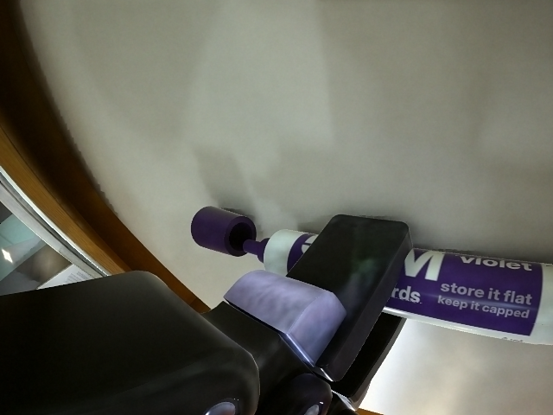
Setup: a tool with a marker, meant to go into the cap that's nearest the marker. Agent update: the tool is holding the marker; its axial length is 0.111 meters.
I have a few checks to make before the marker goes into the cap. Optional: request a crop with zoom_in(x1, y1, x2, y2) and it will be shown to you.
zoom_in(190, 200, 290, 300)
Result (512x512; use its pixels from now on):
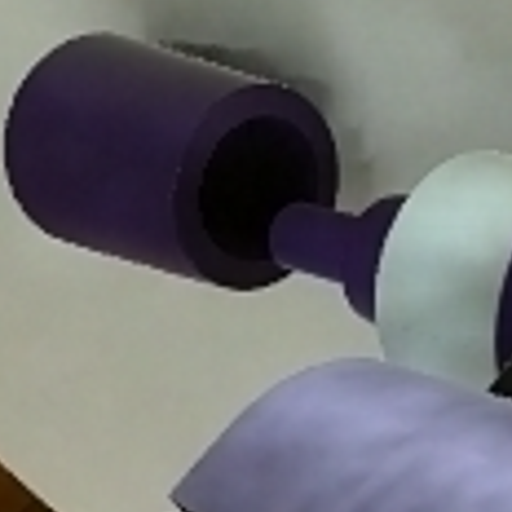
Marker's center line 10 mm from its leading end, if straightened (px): (368, 260)
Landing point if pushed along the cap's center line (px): (257, 224)
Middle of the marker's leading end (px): (278, 231)
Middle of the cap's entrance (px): (261, 189)
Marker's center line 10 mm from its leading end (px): (370, 255)
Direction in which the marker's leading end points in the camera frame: [-0.72, -0.07, 0.69]
